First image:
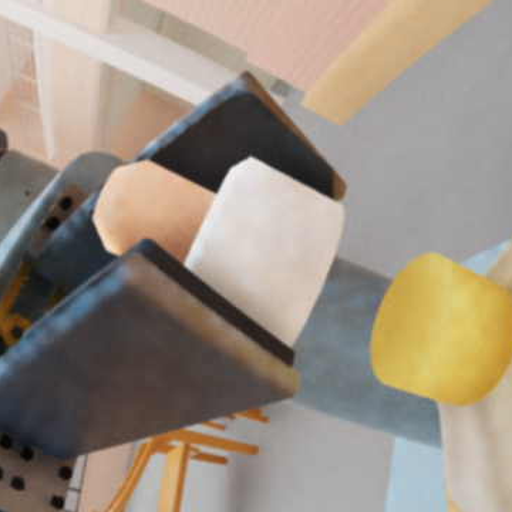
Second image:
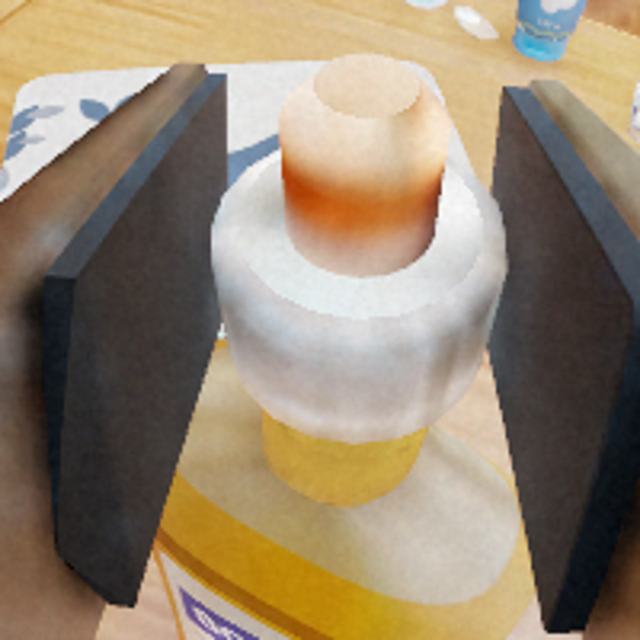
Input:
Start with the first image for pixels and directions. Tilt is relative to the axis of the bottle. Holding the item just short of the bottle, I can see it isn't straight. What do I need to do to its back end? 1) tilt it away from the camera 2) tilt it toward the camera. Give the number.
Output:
2
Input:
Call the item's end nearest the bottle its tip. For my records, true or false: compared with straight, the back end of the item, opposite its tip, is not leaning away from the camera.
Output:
False
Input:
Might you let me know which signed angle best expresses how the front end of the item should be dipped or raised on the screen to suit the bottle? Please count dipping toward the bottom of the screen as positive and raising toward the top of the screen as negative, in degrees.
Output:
-2°
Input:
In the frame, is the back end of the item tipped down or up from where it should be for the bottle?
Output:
up
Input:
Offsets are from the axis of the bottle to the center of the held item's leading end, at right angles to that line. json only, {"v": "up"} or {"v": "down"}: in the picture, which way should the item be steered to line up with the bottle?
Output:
{"v": "up"}
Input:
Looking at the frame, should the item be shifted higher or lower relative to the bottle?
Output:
Higher
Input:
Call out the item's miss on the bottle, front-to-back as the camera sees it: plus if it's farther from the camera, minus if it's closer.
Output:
+4.9 mm
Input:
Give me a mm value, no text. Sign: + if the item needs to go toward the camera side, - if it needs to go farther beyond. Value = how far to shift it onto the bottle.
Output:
4.9
